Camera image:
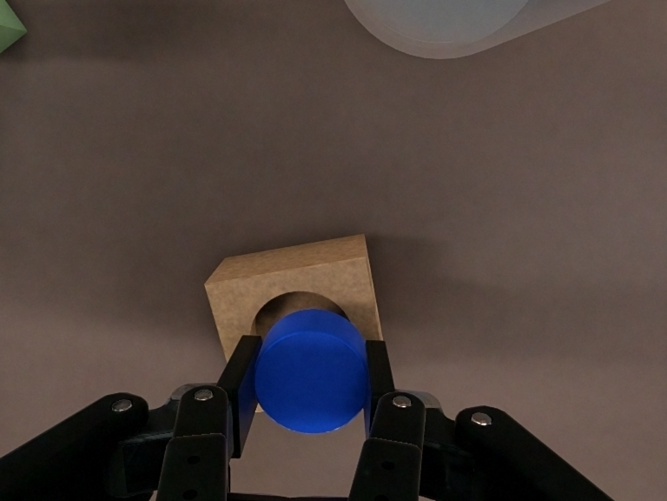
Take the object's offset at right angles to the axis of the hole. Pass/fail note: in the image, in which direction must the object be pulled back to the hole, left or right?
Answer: Left
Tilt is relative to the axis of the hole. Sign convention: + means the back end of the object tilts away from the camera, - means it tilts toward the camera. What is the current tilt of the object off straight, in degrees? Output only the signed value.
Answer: -2.2
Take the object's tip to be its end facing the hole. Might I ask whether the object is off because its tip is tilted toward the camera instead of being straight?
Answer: No
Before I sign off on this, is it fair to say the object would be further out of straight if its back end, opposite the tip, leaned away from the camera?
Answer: No
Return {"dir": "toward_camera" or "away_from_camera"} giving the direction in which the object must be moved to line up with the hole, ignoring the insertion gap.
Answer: {"dir": "toward_camera"}
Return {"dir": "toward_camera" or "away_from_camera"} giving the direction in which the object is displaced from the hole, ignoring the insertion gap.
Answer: {"dir": "away_from_camera"}
